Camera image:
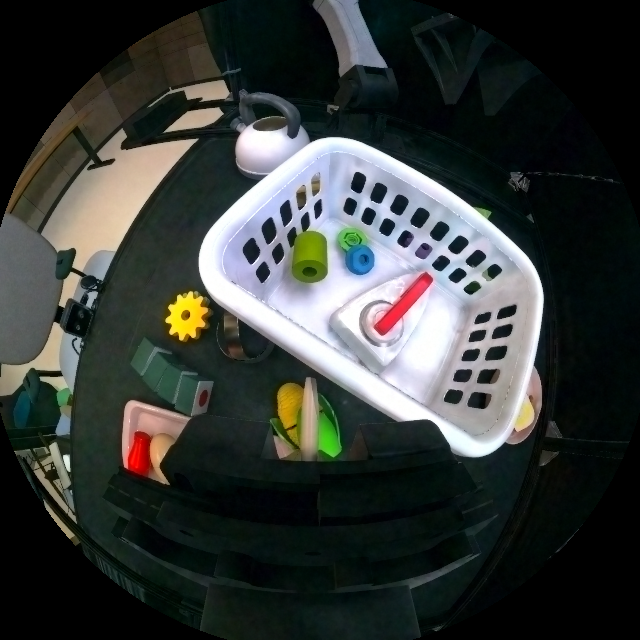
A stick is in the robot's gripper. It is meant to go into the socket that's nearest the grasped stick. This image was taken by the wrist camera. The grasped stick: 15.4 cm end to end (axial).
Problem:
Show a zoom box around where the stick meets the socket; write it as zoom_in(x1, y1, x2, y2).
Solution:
zoom_in(190, 240, 420, 470)
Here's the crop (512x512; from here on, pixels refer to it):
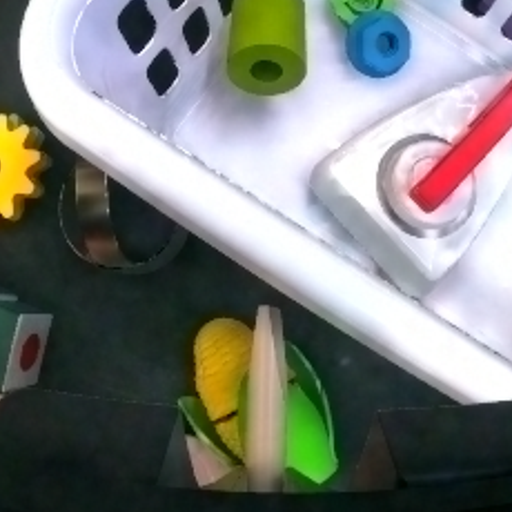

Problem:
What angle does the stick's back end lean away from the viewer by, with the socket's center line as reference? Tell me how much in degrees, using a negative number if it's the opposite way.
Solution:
+10.9

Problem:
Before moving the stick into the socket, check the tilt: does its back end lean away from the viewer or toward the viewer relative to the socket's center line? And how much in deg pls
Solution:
away, 10.9°
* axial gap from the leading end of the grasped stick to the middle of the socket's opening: 96.0 mm

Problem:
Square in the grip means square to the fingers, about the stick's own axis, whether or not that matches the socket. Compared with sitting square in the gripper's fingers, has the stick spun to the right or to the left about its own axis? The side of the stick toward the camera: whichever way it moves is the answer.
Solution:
left

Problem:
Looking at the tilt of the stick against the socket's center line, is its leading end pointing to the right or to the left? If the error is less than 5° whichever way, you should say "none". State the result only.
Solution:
none
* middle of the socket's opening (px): (266, 71)

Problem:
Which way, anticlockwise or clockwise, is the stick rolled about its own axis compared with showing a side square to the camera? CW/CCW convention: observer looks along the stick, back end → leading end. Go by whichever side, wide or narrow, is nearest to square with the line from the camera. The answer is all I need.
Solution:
anticlockwise
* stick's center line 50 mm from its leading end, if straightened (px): (268, 469)
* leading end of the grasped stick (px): (269, 306)

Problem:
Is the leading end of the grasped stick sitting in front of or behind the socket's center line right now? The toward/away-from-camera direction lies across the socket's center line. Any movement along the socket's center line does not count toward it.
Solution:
in front
